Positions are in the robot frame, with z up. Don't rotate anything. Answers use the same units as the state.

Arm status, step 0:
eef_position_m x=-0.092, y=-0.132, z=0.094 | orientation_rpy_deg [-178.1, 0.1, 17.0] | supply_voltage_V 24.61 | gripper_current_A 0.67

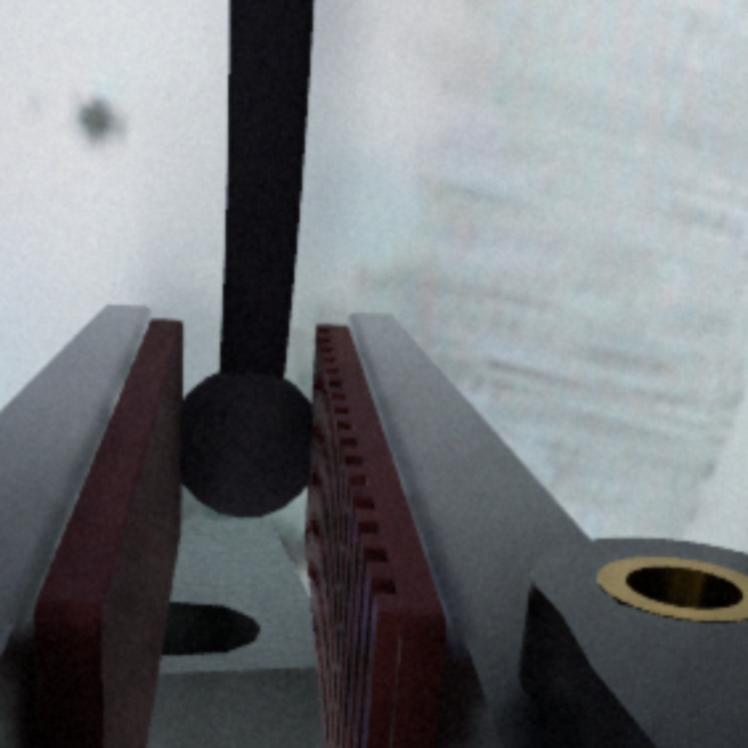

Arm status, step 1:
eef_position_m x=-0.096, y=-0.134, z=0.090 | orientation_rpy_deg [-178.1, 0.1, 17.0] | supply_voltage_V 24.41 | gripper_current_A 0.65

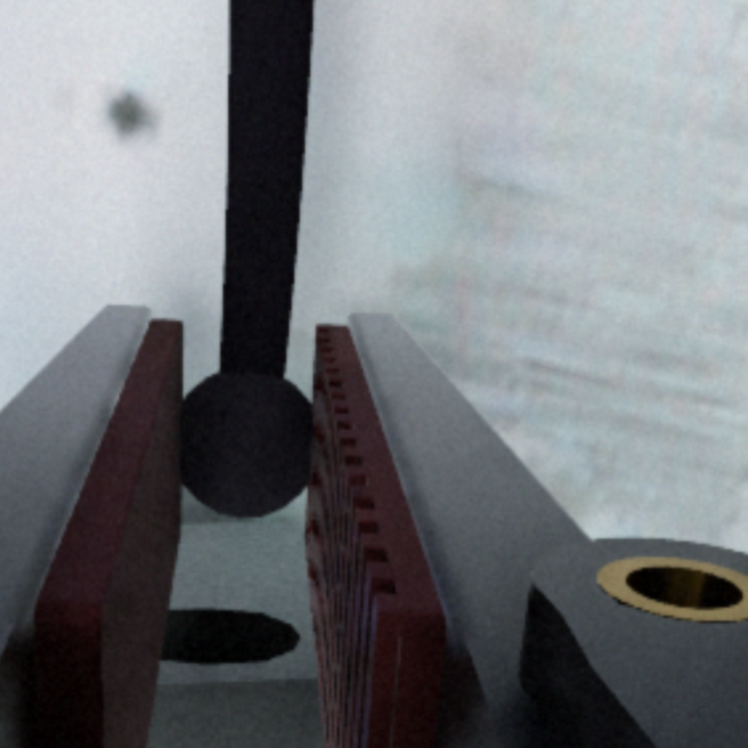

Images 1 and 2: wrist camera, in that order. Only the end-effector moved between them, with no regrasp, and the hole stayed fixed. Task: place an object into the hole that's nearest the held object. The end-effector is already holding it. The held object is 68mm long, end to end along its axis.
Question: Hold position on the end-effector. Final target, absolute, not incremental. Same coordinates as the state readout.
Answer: x=-0.096, y=-0.134, z=0.090
